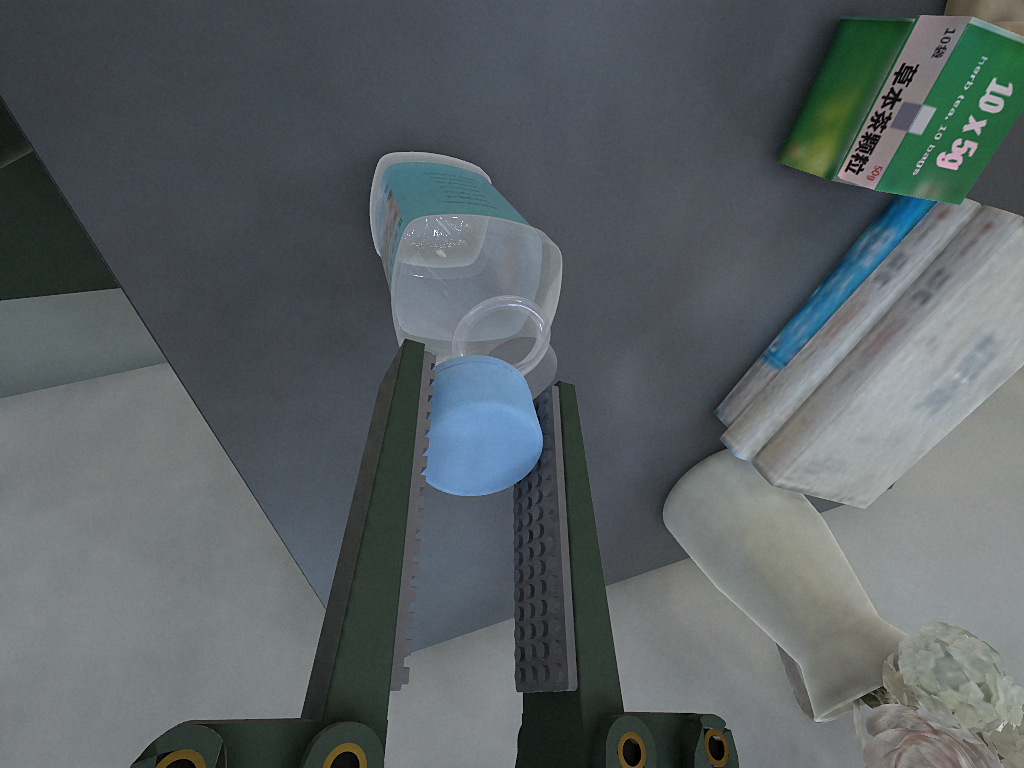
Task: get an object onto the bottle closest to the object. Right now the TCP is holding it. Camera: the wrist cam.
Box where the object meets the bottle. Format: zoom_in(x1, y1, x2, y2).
zoom_in(290, 250, 640, 600)
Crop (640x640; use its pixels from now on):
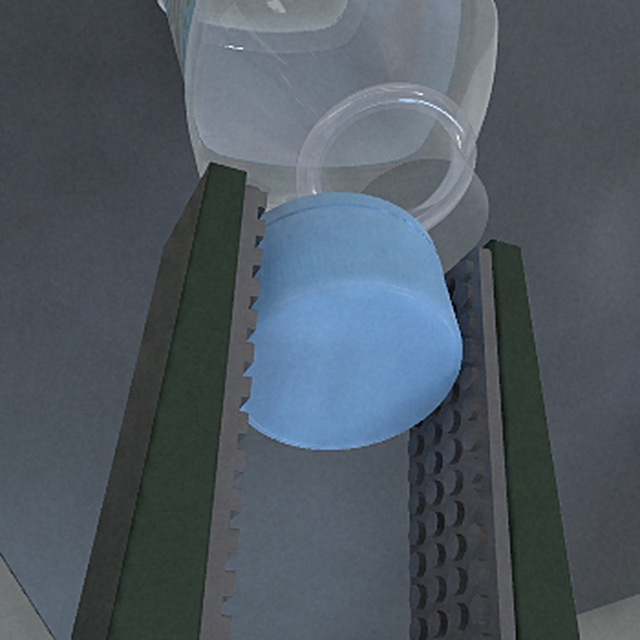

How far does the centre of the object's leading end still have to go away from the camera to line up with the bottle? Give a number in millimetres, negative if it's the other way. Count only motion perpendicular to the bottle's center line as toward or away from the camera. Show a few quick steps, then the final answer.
Leading end at (330, 280), bottle at (389, 170)
Gap along the axis ≈ 33.7 mm
Pushed straight on, it lands at (284, 161)
Its miss has a component of 52.2 px nearer to the camera
Scale that way ≈ 4.76 px/mm
Offset = 52.2 / 4.76 = 11.0 mm
Answer: 11.0

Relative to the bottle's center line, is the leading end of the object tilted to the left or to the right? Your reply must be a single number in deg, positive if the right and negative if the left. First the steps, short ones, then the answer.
Leading end at (330, 280)
10 mm back along its center line: (338, 328)
If it were straight, that would be at (347, 325)
The difference has a component of 9.3 px to the left
At about 7.42 px/mm, that's 9.3 / 7.42 = 1.3 mm
Its rear end leans asin(1.3 / 10) = 7° that way, so its leading end points to the right
Answer: 7

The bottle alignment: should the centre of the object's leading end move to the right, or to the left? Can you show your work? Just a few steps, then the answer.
Leading end at (330, 280), bottle at (389, 170)
Gap along the axis ≈ 33.7 mm
Pushed straight on, it lands at (284, 161)
Its miss has a component of 90.5 px to the left
Scale that way ≈ 5.72 px/mm
Offset = 90.5 / 5.72 = 15.8 mm
Answer: right
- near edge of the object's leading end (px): (287, 199)
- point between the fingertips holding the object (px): (341, 265)
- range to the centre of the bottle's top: 16.8 cm
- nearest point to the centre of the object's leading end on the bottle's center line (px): (451, 285)
